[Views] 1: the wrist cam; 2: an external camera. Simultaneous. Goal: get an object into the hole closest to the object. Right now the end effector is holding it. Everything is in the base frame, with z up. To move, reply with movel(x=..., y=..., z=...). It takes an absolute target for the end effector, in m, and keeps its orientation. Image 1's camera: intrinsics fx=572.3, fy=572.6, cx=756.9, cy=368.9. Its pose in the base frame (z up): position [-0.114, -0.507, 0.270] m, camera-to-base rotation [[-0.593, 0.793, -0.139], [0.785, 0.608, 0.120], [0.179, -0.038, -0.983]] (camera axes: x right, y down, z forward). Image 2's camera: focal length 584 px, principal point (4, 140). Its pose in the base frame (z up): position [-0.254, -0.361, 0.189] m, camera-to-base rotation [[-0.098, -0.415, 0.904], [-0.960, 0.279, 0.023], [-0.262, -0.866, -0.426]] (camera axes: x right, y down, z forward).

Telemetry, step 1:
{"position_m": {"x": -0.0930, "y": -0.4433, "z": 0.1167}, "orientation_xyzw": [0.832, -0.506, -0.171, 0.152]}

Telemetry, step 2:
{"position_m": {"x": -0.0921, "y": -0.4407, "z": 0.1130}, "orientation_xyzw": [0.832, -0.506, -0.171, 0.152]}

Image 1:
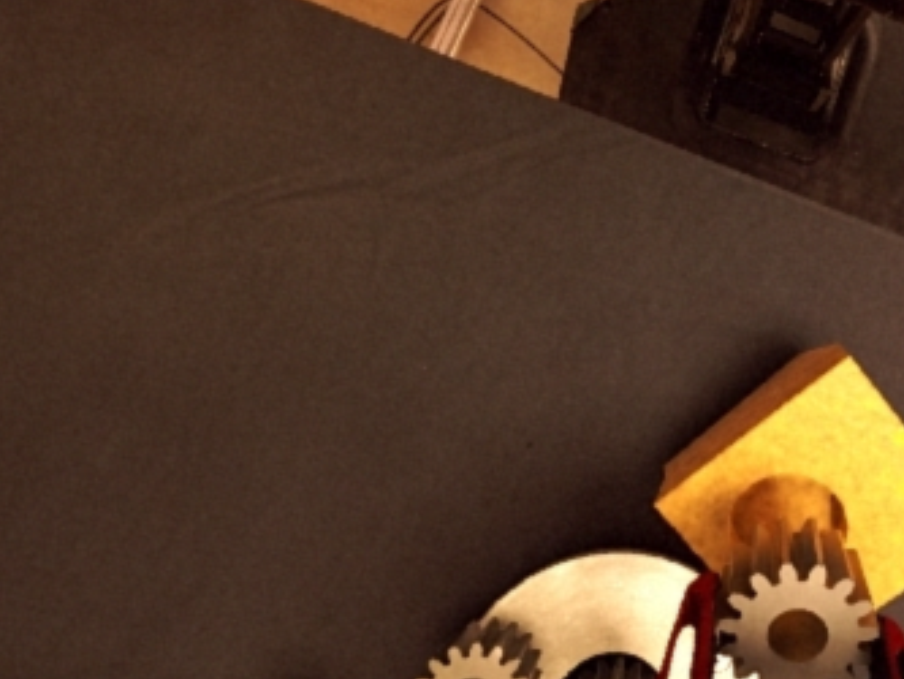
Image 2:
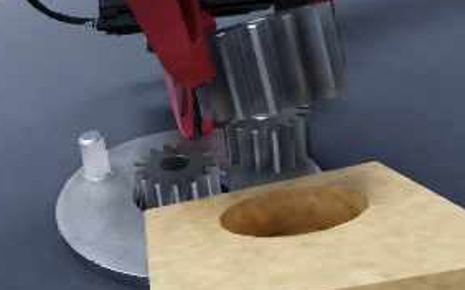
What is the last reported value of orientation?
[0.832, -0.506, -0.171, 0.152]

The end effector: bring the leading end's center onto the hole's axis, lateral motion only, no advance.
movel(x=-0.0901, y=-0.4391, z=0.1124)

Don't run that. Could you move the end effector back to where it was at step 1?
movel(x=-0.0930, y=-0.4433, z=0.1167)

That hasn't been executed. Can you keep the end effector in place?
movel(x=-0.0921, y=-0.4407, z=0.1130)
